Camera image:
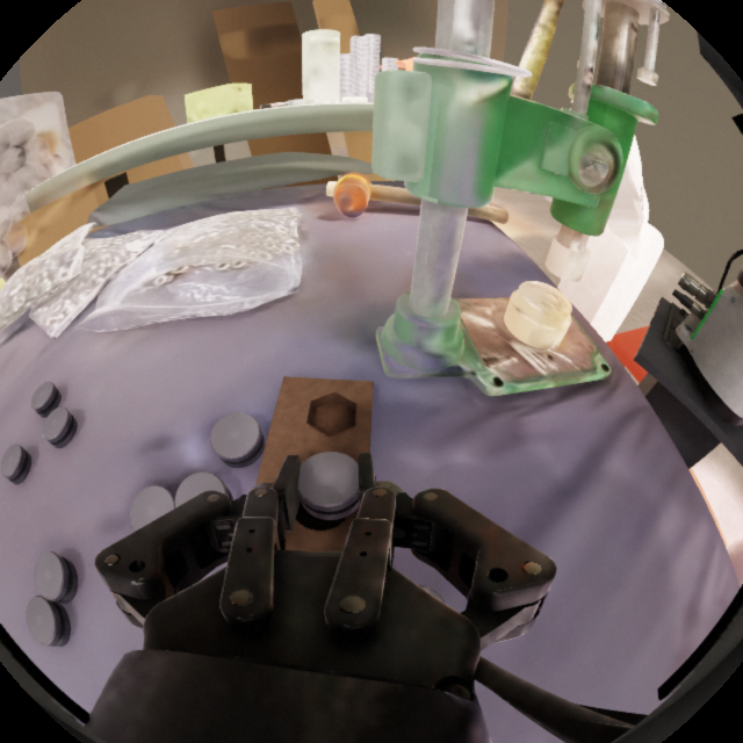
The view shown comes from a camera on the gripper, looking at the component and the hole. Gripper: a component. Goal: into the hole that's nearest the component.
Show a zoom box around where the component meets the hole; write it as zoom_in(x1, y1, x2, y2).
zoom_in(250, 420, 390, 560)
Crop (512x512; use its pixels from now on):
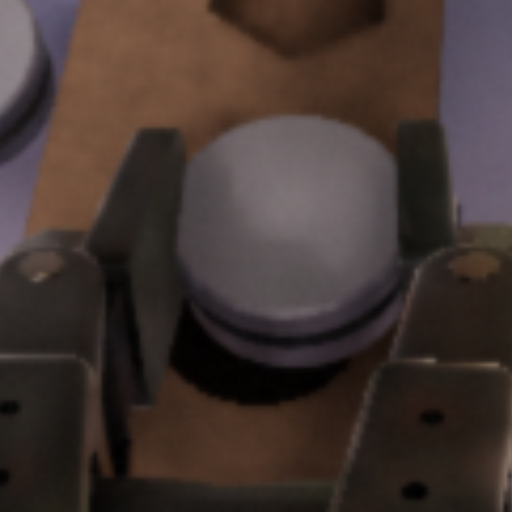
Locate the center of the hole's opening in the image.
(258,292)
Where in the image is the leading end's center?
(299,269)
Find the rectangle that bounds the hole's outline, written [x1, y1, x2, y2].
[142, 186, 376, 405]
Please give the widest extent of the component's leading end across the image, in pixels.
229 px
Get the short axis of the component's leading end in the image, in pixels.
190 px
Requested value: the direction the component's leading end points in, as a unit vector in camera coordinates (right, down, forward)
[0.00, 0.81, 0.59]
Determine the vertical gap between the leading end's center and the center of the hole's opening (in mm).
3.8 mm
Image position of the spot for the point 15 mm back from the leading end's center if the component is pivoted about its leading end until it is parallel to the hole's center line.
(290,230)
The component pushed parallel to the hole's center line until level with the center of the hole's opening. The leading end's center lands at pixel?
(301,278)
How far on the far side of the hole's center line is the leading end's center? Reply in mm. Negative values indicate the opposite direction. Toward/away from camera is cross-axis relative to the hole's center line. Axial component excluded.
+0.5
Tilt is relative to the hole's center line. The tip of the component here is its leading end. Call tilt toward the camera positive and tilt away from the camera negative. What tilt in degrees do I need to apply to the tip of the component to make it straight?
-11.3°
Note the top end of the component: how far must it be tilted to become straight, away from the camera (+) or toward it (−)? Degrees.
-11.3°
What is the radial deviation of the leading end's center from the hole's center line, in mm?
6.7 mm
